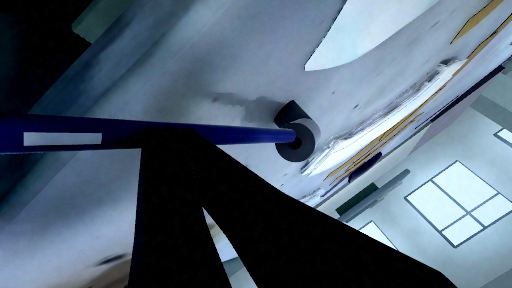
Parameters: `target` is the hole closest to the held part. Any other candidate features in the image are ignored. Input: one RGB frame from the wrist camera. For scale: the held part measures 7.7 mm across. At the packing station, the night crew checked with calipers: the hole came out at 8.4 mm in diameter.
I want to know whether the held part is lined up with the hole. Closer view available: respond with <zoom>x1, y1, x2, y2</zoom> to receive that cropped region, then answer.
<zoom>250, 70, 350, 170</zoom>
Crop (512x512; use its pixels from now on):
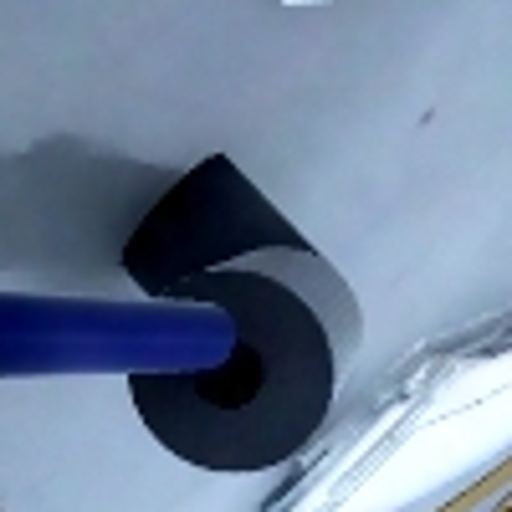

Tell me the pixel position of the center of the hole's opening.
(227, 373)

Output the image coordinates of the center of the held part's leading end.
(213, 336)

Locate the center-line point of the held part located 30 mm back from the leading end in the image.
(57, 335)

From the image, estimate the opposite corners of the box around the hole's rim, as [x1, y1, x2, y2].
[192, 338, 262, 408]

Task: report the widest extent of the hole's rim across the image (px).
71 px

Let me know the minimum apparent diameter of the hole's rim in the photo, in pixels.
68 px

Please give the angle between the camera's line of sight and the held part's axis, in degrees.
29°

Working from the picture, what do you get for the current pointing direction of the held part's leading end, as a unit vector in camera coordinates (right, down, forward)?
[0.62, -0.03, 0.79]

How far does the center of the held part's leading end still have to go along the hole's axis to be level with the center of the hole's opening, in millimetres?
Can't tell exactly from nearly end-on: roughly 1 to 15 mm. A look from the side would help.

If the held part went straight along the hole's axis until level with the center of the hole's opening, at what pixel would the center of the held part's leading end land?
(222, 330)

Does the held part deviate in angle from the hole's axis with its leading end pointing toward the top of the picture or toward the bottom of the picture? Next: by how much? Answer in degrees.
down, 7°

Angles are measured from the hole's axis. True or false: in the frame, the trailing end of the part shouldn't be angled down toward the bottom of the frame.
False

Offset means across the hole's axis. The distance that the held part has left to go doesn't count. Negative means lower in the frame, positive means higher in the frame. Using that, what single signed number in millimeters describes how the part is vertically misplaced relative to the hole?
+5.1 mm

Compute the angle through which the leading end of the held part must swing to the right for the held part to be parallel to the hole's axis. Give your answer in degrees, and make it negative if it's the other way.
-17

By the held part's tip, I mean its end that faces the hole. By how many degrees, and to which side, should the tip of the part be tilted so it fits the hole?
17° to the left
